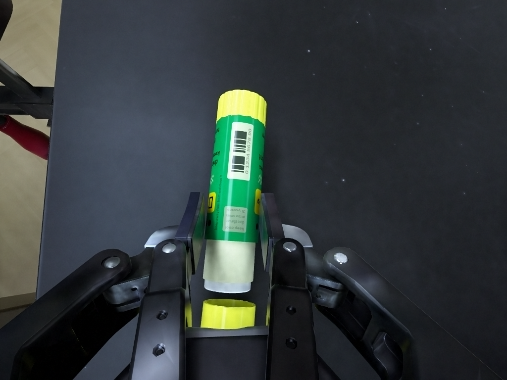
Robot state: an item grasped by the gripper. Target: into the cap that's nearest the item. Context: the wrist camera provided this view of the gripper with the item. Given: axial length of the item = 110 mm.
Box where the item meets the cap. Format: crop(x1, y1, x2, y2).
crop(70, 140, 310, 380)
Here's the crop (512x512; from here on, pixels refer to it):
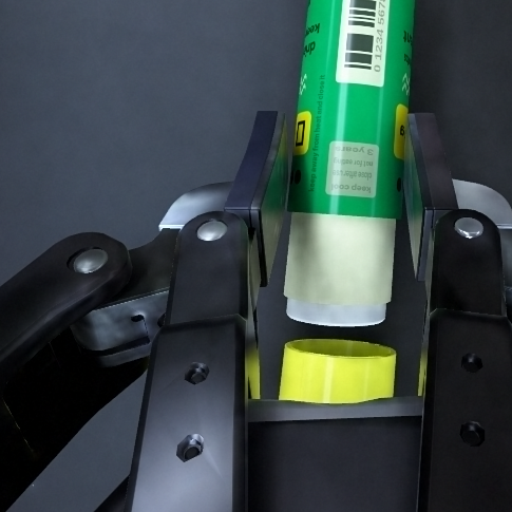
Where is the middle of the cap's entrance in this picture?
[340, 347]
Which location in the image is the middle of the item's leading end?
[335, 317]
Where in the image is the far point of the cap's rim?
[341, 340]
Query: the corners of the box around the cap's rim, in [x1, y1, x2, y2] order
[290, 339, 389, 356]
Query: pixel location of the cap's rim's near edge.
[340, 356]
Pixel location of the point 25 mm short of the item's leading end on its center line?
[344, 215]
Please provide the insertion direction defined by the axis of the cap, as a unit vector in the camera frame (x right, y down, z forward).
[-0.07, 0.96, -0.28]
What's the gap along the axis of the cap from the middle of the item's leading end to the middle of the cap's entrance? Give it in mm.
9.4 mm
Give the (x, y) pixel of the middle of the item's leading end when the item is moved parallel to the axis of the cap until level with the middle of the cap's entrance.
[332, 357]
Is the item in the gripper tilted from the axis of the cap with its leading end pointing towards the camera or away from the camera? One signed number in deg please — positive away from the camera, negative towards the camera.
4
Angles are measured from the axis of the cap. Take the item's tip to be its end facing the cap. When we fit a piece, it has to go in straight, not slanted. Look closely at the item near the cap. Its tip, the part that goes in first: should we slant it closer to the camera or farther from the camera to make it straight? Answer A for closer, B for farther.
A
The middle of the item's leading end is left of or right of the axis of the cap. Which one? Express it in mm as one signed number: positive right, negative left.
-2.1
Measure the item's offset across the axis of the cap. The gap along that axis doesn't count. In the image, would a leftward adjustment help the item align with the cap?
No
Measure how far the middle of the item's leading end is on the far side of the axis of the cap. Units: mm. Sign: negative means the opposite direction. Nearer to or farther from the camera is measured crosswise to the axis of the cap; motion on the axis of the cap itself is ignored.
-16.8
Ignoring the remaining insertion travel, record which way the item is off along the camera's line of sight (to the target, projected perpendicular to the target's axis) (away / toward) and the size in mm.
Toward, 16.8 mm
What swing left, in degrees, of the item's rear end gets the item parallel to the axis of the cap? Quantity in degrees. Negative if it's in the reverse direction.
-1
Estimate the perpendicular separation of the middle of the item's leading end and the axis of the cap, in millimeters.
16.9
